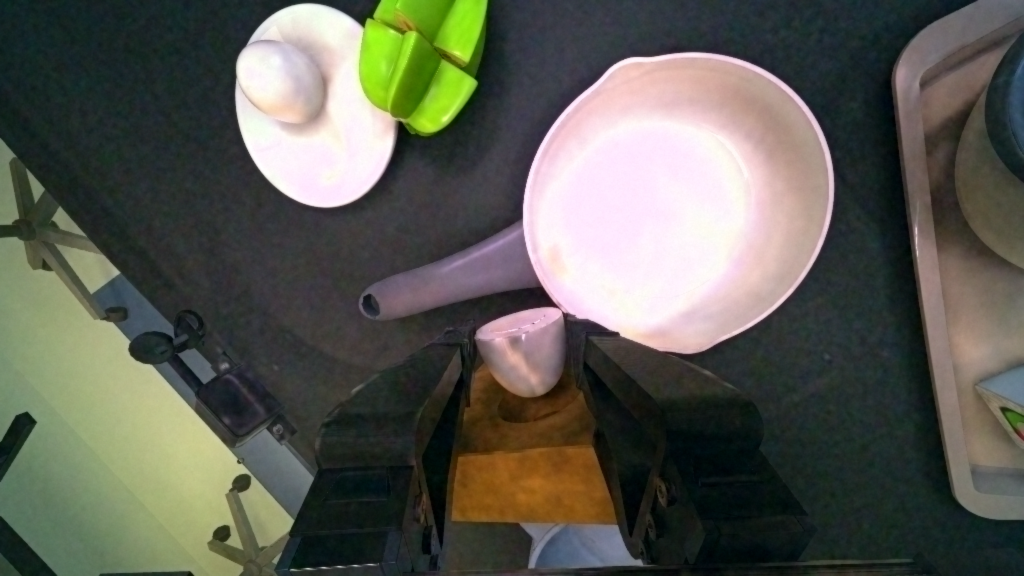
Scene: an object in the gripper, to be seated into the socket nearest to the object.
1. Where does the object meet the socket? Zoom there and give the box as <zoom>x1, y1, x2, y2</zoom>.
<zoom>460, 290, 630, 460</zoom>
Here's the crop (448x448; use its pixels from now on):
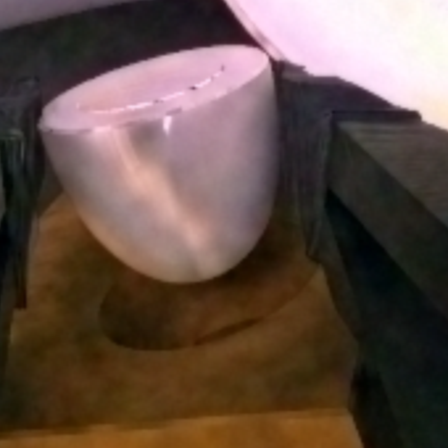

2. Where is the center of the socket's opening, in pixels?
(207, 278)

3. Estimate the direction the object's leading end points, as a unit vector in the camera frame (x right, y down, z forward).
[0.27, 0.95, 0.14]

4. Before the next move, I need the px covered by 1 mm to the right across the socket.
6.4

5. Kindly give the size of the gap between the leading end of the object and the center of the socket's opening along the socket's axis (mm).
2

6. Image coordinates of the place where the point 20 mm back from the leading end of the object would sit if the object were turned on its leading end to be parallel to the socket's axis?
(161, 153)

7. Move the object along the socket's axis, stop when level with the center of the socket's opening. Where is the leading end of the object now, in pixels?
(208, 282)

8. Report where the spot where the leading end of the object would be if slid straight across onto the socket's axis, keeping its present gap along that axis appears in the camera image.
(203, 266)

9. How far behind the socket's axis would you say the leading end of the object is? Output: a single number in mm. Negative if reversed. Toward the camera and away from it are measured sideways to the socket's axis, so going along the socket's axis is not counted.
-2

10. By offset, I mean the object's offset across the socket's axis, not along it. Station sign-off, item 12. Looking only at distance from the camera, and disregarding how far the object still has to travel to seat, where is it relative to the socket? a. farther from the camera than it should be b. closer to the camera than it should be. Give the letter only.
b

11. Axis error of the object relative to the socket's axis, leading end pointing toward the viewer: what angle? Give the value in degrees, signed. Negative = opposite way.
0

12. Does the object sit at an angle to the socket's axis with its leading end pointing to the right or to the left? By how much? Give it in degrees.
4 degrees left

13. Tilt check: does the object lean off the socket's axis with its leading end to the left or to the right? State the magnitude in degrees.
4 degrees left
